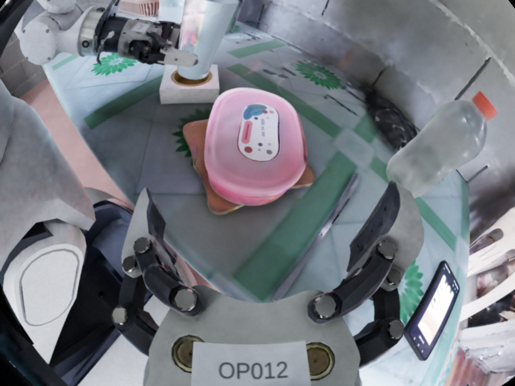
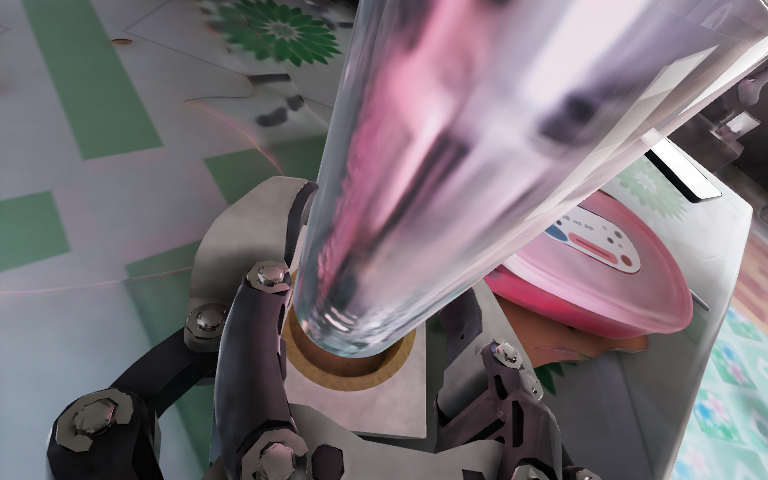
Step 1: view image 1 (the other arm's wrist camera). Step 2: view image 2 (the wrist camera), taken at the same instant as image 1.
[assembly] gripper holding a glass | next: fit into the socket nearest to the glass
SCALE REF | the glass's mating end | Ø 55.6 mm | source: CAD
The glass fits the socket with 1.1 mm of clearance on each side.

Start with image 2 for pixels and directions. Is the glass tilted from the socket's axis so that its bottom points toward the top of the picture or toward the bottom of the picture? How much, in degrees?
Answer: down, 8 deg

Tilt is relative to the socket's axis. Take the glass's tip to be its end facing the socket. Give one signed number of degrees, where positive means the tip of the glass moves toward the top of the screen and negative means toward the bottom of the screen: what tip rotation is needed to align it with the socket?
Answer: 8

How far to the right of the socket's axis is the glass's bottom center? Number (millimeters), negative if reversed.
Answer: -2.4

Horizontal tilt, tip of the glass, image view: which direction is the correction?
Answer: Right

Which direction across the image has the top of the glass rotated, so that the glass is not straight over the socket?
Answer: Right

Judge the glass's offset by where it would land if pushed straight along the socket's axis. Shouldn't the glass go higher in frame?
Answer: No

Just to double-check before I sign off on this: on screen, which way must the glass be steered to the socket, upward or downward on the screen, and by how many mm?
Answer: Downward, 1.7 mm
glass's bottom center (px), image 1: (192, 71)
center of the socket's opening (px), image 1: (191, 75)
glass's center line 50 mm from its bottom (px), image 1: (198, 45)
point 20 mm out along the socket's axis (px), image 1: (191, 65)
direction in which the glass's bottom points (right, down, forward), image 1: [-0.36, 0.42, 0.83]
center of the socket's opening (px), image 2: (350, 313)
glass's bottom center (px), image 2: (349, 304)
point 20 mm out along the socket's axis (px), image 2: (361, 297)
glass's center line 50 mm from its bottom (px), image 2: (392, 236)
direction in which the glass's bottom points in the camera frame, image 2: [-0.39, 0.62, 0.68]
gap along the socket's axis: 7.0 mm
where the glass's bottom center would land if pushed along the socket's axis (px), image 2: (346, 309)
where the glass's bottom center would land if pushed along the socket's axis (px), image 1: (192, 74)

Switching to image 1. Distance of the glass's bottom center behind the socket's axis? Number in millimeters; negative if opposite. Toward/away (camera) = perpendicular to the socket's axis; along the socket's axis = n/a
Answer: 2.4

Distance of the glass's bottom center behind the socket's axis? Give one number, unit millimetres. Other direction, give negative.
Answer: 2.4
